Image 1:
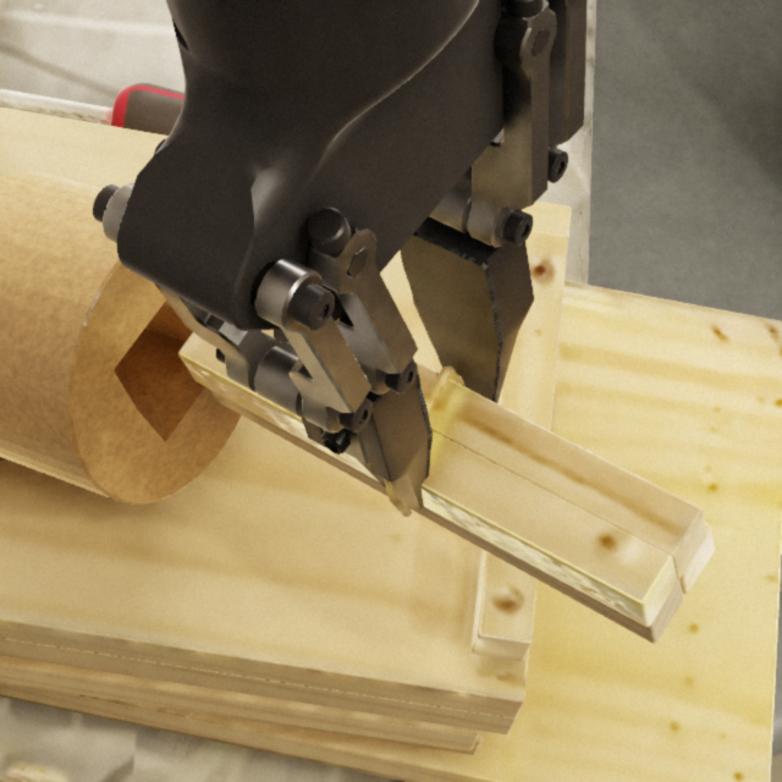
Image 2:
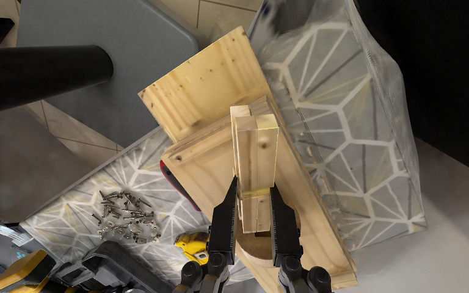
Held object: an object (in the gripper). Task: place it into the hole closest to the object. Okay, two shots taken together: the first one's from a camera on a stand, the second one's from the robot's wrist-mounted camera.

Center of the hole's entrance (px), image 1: [173, 362]
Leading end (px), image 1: [227, 333]
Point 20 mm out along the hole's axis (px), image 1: [245, 385]
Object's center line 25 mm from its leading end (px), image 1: [318, 382]
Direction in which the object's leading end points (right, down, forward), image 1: [-0.81, -0.43, 0.40]
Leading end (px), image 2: [253, 219]
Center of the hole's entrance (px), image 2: [265, 221]
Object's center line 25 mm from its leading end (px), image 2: [253, 203]
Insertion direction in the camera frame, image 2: [0.16, 0.60, 0.78]
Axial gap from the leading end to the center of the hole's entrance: 0.76 cm
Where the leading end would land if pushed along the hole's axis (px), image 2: [254, 221]
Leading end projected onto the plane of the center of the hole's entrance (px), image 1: [200, 324]
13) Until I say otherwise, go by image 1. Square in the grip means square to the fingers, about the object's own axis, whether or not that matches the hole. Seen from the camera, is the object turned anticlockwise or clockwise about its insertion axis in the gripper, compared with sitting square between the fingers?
Anticlockwise
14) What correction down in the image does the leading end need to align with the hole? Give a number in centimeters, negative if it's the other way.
0.96
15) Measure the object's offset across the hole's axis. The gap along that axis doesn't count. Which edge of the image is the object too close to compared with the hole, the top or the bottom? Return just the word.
top
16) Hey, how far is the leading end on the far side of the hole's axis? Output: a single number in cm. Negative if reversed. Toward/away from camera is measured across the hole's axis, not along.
0.52
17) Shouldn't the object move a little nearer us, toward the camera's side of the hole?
Yes
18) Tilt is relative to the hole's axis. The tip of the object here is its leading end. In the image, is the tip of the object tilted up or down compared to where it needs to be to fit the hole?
up
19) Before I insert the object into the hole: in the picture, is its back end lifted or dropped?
Dropped
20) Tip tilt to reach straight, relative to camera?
7° away from the camera.
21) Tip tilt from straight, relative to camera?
7° toward the camera.
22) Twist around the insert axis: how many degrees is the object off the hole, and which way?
8°, counterclockwise
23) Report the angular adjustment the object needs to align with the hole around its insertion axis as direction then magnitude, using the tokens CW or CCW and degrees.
CW 8
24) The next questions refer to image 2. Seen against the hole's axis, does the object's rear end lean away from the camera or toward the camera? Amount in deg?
10° away
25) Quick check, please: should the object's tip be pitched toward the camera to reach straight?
No
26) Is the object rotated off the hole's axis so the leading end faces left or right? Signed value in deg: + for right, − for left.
-7
